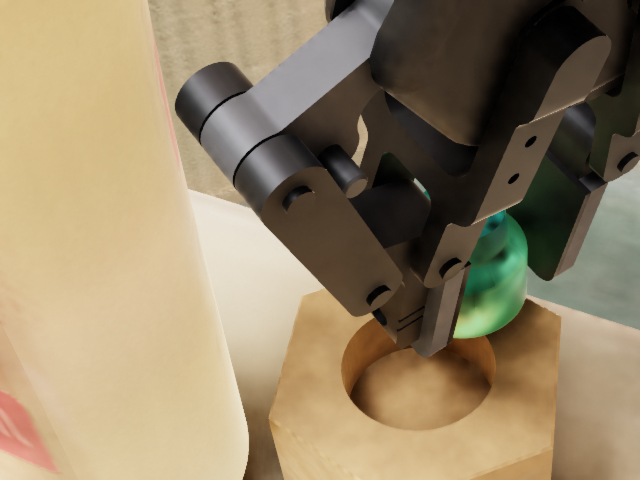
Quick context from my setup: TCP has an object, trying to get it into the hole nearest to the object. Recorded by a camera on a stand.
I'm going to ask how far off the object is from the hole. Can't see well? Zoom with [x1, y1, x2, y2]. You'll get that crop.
[260, 100, 640, 480]
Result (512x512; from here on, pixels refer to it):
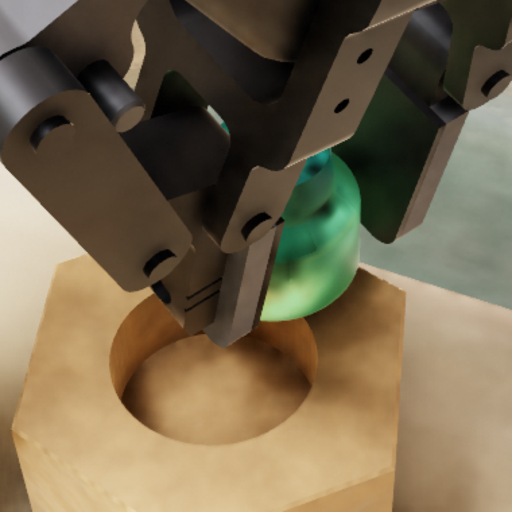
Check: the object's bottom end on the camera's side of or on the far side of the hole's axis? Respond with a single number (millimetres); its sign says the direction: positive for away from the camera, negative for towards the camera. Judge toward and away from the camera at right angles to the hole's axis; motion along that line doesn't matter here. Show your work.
Leading end at x=271, y=255, hole at x=212, y=357
Gap along the axis ≈ 2.8 mm
Pushed straight in, it lands at x=271, y=265
Its miss has a component of 88.9 px away from the camera
Scale that way ≈ 4.4 px/mm
Offset = 88.9 / 4.4 = 20.2 mm
Answer: 20.2
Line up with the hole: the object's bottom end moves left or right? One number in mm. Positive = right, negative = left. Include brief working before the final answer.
Leading end at x=271, y=255, hole at x=212, y=357
Gap along the axis ≈ 2.8 mm
Pushed straight in, it lands at x=271, y=265
Its miss has a component of 64.1 px right
Scale that way ≈ 5.61 px/mm
Offset = 64.1 / 5.61 = 11.4 mm
Answer: -11.4
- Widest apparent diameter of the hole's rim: 208 px
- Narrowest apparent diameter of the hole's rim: 167 px
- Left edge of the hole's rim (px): x=109, y=361
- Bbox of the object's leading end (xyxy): [184, 192, 359, 324]
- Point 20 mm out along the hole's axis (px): x=206, y=284
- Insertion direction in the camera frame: [0.11, 0.68, 0.72]
